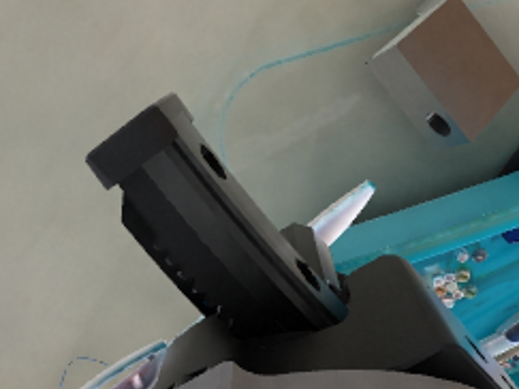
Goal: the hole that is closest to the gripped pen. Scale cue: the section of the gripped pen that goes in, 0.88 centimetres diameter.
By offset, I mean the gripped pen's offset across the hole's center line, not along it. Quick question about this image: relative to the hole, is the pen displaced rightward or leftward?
It's displaced leftward.
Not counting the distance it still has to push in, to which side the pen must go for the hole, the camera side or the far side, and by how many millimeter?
To the camera side, 3 mm.
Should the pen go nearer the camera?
Yes
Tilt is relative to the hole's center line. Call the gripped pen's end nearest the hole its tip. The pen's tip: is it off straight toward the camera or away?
Toward, by 1.8°.
